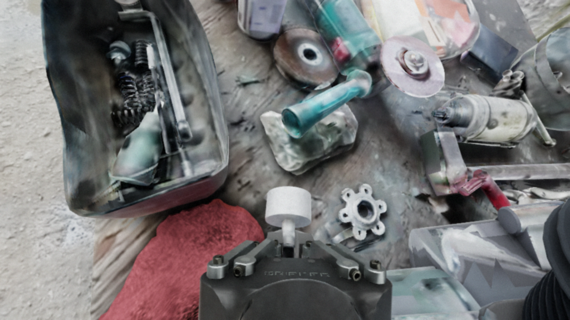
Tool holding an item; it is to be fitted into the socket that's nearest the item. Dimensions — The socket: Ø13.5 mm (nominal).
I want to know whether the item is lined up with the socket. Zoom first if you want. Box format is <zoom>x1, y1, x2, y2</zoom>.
<zoom>240, 180, 340, 280</zoom>
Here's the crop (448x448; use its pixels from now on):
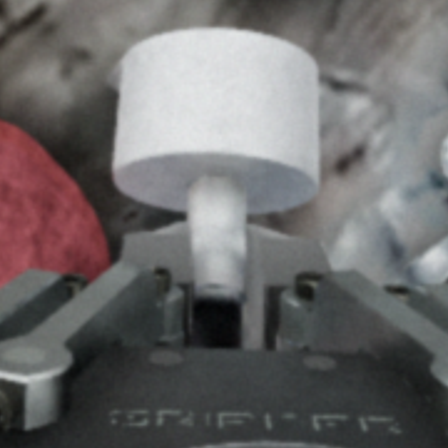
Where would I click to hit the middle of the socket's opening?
[215, 186]
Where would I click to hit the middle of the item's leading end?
[217, 186]
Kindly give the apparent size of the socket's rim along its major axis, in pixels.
58 px
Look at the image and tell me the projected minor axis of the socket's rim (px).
18 px
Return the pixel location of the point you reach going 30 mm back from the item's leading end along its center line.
[216, 313]
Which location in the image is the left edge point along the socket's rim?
[185, 185]
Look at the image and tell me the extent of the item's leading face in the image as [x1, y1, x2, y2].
[189, 170, 245, 202]
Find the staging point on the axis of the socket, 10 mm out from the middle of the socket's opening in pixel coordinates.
[213, 230]
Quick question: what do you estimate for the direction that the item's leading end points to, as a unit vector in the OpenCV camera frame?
[0.02, -0.66, 0.75]
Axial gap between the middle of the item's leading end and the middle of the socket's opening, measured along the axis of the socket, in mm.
1.5 mm
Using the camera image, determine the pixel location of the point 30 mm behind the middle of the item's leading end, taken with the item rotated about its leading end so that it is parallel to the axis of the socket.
[211, 327]
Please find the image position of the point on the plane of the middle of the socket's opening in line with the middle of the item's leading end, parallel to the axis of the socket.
[217, 180]
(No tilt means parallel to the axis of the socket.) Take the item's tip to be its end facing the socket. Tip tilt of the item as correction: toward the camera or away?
As correction, the tip should be tilted 16° toward the camera.
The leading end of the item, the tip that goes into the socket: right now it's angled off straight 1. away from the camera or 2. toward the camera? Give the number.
1
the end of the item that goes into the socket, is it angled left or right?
left
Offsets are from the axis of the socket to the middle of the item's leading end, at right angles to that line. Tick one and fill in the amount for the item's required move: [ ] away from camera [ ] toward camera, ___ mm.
Away from camera, 4.8 mm
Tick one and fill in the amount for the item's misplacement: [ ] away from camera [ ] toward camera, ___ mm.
Toward camera, 4.8 mm
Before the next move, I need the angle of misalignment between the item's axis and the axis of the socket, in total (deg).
16°
